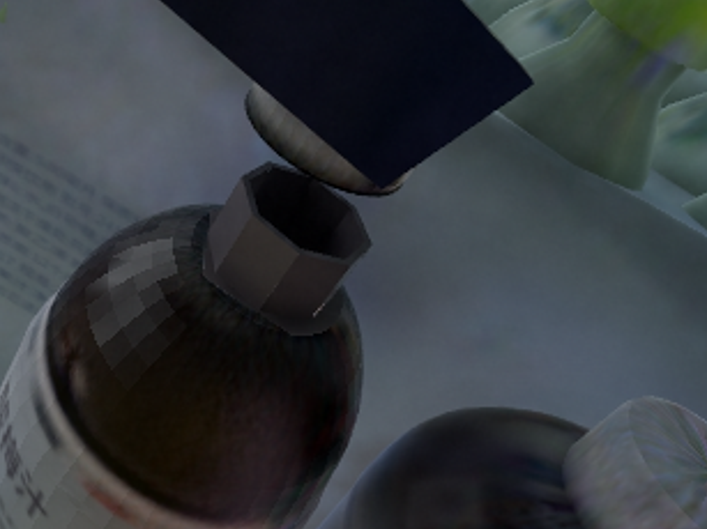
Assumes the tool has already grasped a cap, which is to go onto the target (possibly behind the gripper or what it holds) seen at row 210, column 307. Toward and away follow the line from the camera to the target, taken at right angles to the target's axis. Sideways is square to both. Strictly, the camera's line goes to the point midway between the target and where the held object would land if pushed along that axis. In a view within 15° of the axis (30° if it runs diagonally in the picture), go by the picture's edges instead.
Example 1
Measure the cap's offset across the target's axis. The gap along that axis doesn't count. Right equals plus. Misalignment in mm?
-4.7 mm
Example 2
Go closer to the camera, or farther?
Closer.
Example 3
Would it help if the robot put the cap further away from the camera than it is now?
No
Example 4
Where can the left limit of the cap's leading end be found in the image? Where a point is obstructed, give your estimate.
(250, 89)
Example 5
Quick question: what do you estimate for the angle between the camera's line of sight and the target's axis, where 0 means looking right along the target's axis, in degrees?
59 deg
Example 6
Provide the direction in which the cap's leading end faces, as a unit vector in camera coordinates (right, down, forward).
[-0.39, 0.75, 0.53]
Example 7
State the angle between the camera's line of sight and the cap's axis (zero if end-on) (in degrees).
64 deg
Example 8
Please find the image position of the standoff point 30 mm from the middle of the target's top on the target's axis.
(398, 77)
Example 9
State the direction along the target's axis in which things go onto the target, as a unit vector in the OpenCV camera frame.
[-0.41, 0.74, 0.53]
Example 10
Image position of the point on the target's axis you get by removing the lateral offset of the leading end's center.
(340, 162)
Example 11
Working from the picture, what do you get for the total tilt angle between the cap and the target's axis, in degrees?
1 deg
